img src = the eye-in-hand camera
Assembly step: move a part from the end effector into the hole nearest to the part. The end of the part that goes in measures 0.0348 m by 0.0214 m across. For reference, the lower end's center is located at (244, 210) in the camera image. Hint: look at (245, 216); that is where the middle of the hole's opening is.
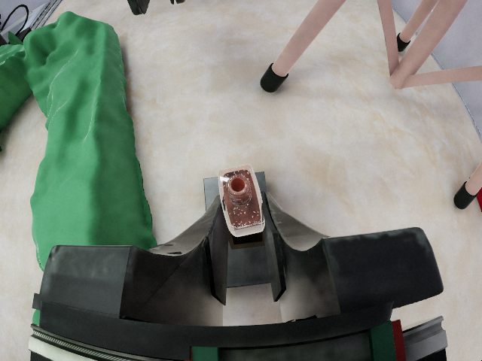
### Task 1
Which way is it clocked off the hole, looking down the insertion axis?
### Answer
Counterclockwise
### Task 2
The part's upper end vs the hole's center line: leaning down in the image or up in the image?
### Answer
up
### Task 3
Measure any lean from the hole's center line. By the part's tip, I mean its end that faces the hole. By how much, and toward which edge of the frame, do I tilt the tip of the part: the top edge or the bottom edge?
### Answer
3° toward the top edge
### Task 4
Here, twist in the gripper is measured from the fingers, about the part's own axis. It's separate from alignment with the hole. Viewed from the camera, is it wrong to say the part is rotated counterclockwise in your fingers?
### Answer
No
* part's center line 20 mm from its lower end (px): (241, 200)
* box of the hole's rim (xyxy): [225, 188, 266, 245]
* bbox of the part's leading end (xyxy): [224, 184, 265, 238]
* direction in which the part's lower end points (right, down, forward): [0.08, 0.39, 0.92]
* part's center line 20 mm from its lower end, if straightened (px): (243, 202)
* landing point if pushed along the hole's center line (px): (244, 213)
